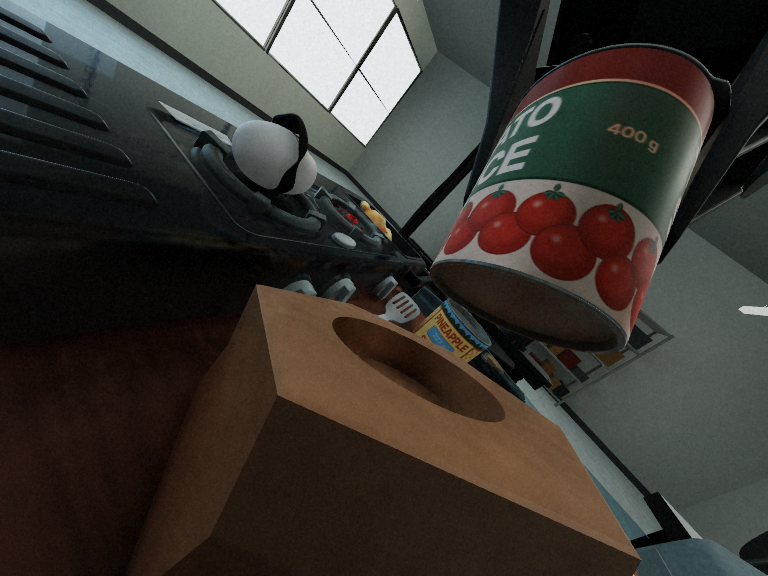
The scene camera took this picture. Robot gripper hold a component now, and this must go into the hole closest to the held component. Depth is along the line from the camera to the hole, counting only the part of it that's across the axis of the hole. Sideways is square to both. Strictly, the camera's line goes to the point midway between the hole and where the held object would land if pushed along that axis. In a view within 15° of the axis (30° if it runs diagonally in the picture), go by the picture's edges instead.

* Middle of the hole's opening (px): [415, 358]
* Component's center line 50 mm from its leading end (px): [560, 199]
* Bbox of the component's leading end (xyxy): [429, 261, 625, 354]
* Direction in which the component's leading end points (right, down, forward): [-0.49, 0.86, -0.15]
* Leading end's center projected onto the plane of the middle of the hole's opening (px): [469, 385]

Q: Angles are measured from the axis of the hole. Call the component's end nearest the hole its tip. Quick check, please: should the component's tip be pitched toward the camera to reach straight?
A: No

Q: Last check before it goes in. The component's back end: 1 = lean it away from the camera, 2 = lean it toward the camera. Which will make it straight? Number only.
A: 2

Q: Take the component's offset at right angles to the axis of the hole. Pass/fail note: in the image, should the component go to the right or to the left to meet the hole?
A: To the left
